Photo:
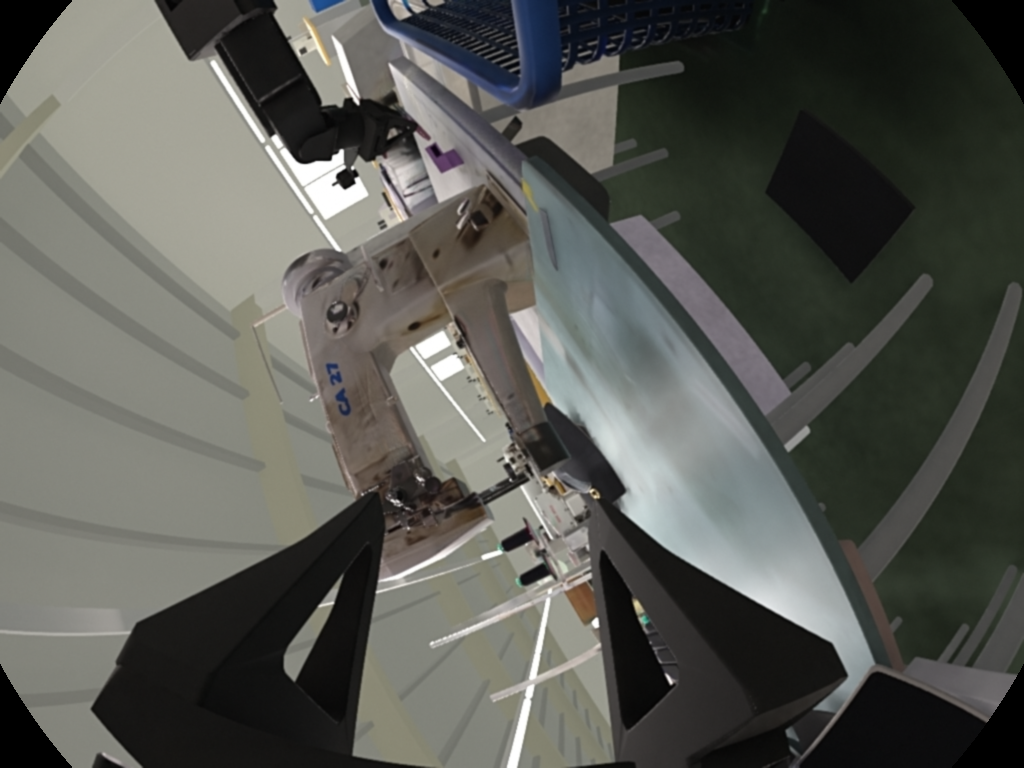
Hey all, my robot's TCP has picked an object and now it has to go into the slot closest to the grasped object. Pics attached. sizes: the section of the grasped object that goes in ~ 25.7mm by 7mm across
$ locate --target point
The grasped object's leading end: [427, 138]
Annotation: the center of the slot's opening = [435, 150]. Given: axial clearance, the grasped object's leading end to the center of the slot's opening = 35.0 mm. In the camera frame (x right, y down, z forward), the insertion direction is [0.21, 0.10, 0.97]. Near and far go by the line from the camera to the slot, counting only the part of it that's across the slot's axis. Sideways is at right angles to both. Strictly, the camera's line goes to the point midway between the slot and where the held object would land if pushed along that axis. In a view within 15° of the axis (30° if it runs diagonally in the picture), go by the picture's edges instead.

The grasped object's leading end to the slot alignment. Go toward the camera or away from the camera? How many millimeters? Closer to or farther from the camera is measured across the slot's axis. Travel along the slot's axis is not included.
Can't tell exactly from this view: somewhere between 7.0 mm toward and 5.0 mm away. A closer look or another angle would help.

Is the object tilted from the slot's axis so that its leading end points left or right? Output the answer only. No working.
Right

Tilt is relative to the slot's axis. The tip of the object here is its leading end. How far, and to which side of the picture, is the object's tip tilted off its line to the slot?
7° to the right

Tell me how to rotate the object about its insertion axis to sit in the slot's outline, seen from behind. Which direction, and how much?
Clockwise, 18 degrees

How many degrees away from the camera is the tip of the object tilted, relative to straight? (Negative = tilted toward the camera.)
2°

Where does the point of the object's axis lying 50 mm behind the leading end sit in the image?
[412, 123]

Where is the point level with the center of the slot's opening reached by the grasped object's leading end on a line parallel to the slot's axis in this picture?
[435, 150]
